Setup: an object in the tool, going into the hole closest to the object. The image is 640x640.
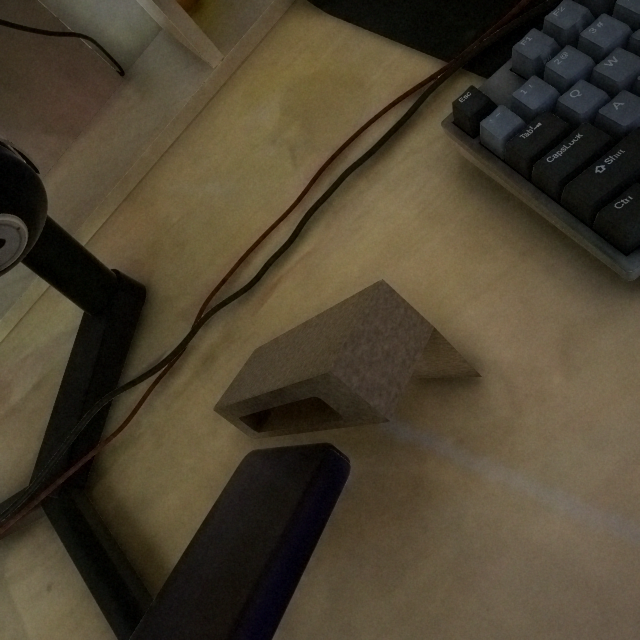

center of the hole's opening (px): (281,417)
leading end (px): (294,451)
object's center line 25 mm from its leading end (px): (264,505)
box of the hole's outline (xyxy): [241, 397, 340, 432]
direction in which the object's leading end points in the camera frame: [0.46, -0.73, 0.51]
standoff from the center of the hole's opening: 8.8 mm
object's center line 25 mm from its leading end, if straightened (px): (263,504)
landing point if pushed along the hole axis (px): (304,433)
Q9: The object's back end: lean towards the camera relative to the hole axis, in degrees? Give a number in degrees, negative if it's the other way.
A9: +1
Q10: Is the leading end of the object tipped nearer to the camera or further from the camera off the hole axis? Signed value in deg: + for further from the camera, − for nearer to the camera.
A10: +1
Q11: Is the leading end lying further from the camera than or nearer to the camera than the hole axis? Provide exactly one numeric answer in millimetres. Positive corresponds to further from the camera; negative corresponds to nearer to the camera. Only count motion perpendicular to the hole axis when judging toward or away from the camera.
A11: +2.4
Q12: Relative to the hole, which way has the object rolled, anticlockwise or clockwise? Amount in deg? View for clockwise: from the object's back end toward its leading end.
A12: 1° clockwise
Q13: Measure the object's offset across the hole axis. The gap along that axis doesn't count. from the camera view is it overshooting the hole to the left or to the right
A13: to the right
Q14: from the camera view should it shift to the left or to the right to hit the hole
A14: to the left
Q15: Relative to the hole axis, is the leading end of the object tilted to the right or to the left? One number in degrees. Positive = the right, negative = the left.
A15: -1
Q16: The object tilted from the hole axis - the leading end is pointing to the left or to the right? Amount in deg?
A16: 1° left
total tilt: 1°
